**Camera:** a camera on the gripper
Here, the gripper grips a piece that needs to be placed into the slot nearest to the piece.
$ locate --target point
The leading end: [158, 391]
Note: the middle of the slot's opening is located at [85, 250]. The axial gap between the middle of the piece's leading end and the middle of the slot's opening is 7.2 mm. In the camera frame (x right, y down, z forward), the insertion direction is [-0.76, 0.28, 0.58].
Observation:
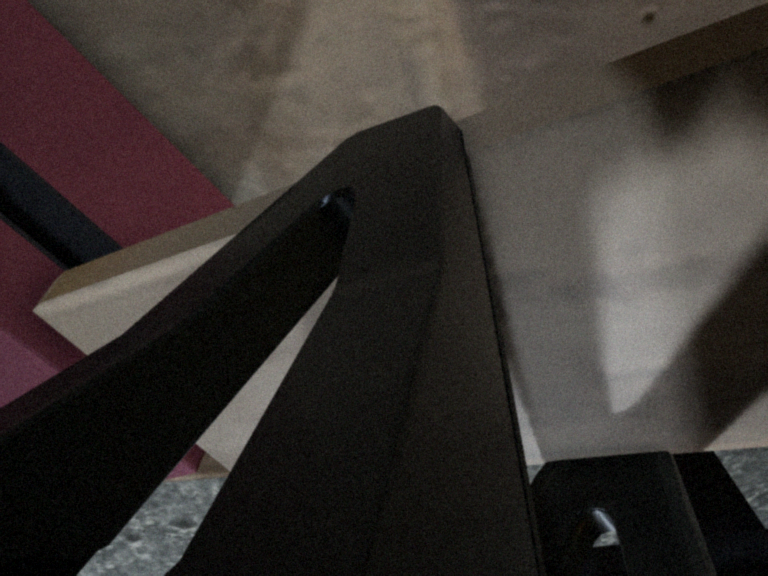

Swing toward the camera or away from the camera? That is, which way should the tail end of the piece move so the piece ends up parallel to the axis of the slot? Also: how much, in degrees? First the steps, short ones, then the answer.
Leading end at [158, 391]
50 mm back along its center line: [375, 348]
If it were straight, that would be at [362, 321]
The difference has a component of 1.7 px away from the camera
At about 4.27 px/mm, that's 1.7 / 4.27 = 0.4 mm
Its tail end leans asin(0.4 / 50) = 0° that way
=> 0°
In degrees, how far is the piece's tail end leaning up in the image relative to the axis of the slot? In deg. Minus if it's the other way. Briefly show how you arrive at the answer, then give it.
Leading end at [158, 391]
50 mm back along its center line: [375, 348]
If it were straight, that would be at [362, 321]
The difference has a component of 31.0 px down in the image
At about 6.72 px/mm, that's 31.0 / 6.72 = 4.6 mm
Its tail end leans asin(4.6 / 50) = 5° that way, so its leading end points up in the image
=> -5
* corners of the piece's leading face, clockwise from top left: [52, 278], [259, 456], [247, 487], [29, 310]
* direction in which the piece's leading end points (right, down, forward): [-0.80, 0.20, 0.56]
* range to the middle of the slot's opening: 16.0 cm
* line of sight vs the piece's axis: 39°
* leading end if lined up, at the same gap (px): [106, 238]
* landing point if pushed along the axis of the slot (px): [135, 399]
